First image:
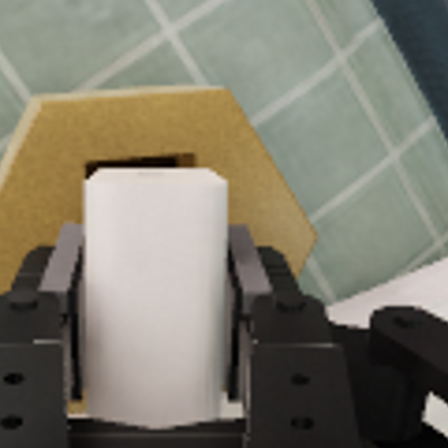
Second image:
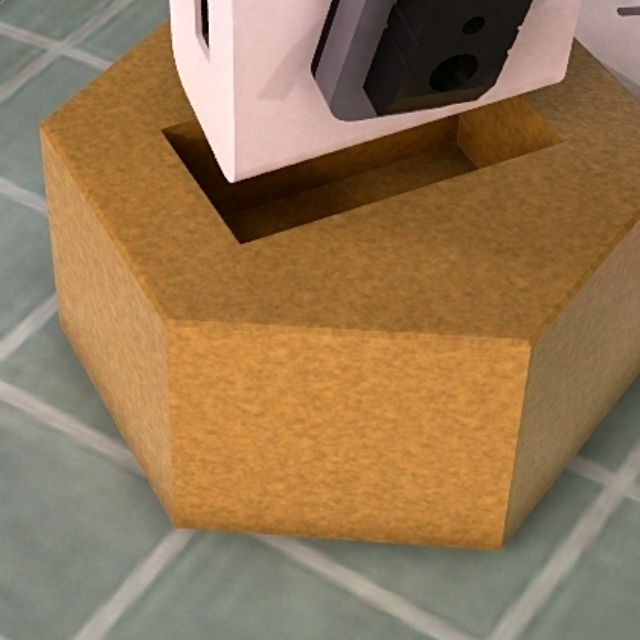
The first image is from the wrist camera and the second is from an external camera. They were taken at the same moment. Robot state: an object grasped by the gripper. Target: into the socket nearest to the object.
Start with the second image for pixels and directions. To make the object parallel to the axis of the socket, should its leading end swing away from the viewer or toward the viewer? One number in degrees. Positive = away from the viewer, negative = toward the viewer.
-12.9
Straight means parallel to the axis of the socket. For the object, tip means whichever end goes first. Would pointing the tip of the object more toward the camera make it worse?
No
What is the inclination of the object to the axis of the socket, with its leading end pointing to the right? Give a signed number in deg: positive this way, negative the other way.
-0.9
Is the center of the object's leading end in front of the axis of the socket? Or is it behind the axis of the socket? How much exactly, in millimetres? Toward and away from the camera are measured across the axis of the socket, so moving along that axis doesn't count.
0 mm
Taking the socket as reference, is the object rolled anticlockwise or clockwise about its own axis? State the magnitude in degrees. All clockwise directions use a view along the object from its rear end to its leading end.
4.4° clockwise
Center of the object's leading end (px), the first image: (155, 269)
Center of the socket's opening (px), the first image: (147, 258)
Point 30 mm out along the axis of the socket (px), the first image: (174, 293)
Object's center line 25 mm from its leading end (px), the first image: (155, 292)
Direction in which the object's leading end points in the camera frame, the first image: [-0.02, -0.09, 1.00]
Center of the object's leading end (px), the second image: (364, 82)
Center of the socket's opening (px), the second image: (360, 135)
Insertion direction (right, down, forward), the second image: [0.04, 0.70, 0.71]
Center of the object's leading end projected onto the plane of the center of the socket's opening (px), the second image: (361, 135)
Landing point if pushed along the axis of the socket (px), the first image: (147, 259)
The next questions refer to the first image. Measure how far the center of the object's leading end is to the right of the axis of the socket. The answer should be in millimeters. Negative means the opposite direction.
0
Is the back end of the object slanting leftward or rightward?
It slants leftward.
